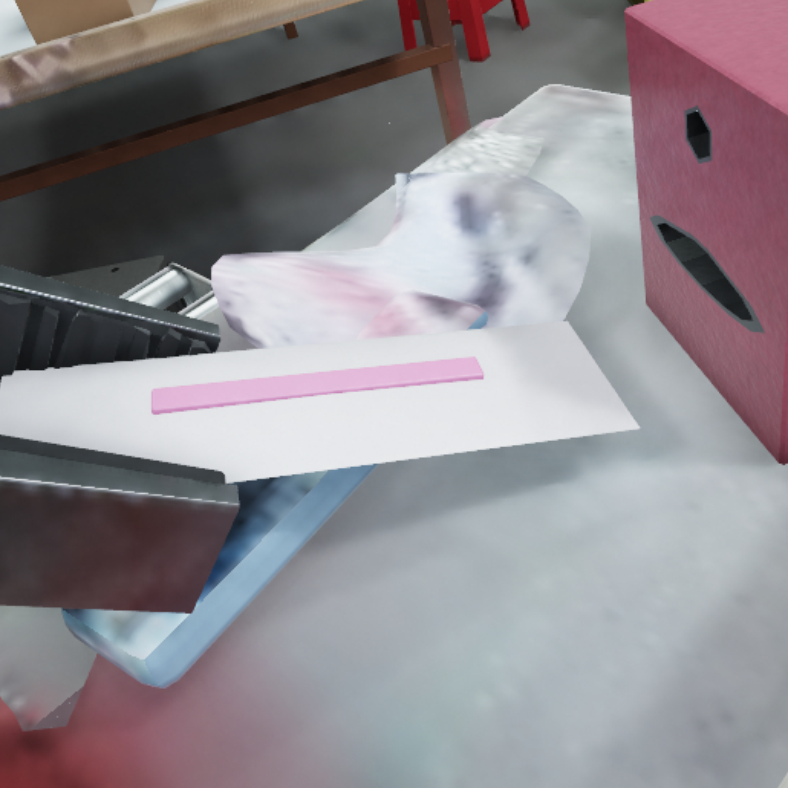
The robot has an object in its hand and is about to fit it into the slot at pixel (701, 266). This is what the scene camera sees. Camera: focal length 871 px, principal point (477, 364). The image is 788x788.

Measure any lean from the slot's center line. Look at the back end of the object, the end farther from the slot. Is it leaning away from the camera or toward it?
Toward it

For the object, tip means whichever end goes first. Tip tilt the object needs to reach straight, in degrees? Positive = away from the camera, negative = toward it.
-10°

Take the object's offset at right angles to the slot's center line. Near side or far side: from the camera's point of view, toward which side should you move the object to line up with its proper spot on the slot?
Near side

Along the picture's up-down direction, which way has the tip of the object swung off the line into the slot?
Downward

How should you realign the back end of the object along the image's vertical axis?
Tilt it down

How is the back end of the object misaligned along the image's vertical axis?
Tilted up

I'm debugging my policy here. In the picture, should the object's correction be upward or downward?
Upward

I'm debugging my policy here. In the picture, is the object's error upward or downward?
Downward
